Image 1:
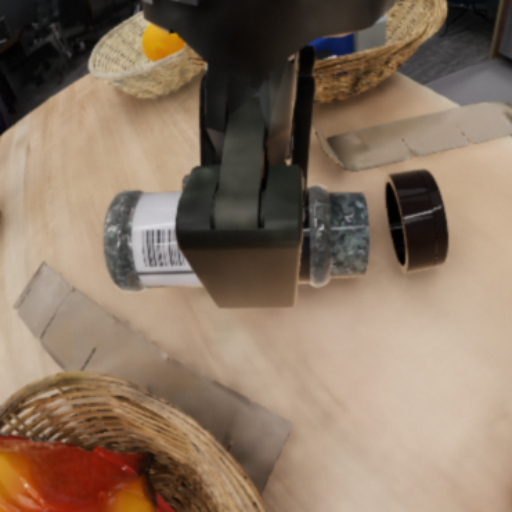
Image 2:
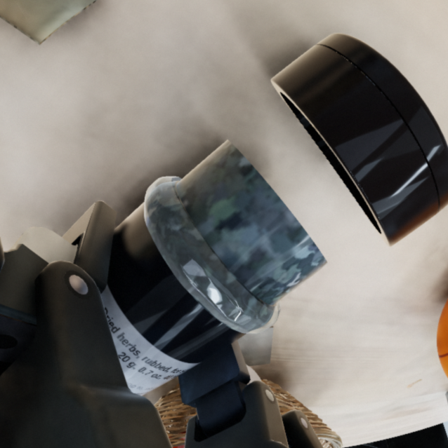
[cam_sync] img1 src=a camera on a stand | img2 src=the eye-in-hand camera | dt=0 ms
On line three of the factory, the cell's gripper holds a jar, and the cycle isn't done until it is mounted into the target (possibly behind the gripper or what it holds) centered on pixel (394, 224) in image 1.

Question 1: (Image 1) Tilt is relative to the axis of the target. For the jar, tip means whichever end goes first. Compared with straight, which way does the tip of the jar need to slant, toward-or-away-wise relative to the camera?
Toward the camera
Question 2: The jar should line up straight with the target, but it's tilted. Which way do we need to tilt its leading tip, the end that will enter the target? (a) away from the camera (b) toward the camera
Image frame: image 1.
b
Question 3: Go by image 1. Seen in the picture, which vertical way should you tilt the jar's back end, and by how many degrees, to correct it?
Down, 10°
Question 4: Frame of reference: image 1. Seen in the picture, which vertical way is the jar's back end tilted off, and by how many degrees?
Up, 10°
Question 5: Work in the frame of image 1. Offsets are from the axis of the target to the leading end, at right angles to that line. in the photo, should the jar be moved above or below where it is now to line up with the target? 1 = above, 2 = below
1
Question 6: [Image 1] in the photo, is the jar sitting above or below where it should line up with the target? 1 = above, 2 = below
2
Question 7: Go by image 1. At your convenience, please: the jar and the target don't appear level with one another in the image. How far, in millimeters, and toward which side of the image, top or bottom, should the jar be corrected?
Toward the top, 1.8 mm
